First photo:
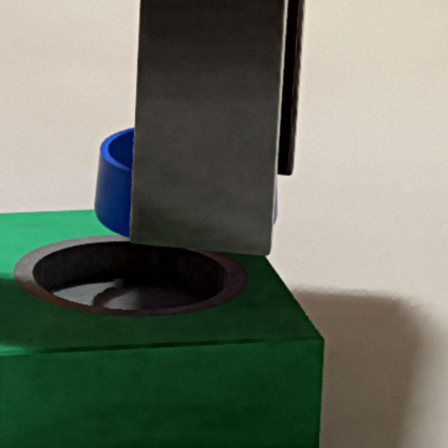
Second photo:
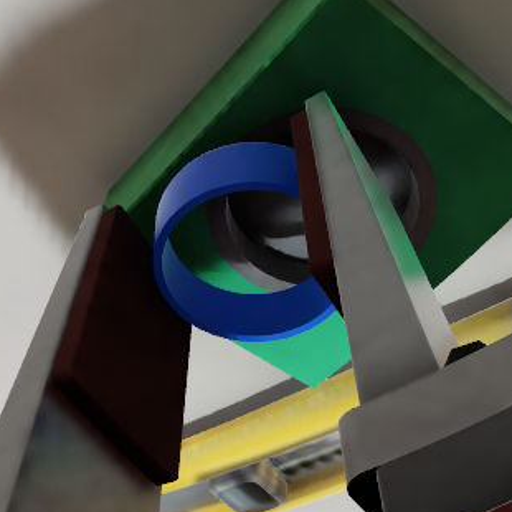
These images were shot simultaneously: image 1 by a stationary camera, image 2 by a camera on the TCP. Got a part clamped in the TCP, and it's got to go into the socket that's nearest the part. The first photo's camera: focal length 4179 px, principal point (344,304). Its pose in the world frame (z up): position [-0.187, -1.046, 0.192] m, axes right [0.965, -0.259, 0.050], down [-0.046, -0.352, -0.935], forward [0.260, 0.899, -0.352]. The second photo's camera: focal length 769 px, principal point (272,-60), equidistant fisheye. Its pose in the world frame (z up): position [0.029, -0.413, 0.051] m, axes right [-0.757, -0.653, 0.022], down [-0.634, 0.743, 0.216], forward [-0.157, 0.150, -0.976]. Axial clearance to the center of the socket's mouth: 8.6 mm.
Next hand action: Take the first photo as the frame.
Shift the part 9.4 mm to the left and 8.4 mm toward the viewer. Then push it straight in.
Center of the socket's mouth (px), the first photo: (130,274)
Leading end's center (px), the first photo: (185,215)
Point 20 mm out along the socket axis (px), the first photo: (134,168)
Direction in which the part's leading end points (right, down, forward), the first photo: [-0.05, 0.93, 0.36]
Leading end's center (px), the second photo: (254,226)
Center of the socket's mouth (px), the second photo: (323,211)
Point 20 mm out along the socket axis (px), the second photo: (333,277)
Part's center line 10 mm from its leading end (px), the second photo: (255,260)
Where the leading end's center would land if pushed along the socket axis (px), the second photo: (254,199)
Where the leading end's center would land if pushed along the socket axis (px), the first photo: (184,260)

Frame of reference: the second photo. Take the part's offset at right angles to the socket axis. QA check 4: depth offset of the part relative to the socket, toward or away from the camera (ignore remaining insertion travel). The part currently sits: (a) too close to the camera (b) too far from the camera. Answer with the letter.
a

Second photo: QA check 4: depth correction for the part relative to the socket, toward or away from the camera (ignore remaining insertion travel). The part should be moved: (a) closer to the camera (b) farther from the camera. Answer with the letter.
b
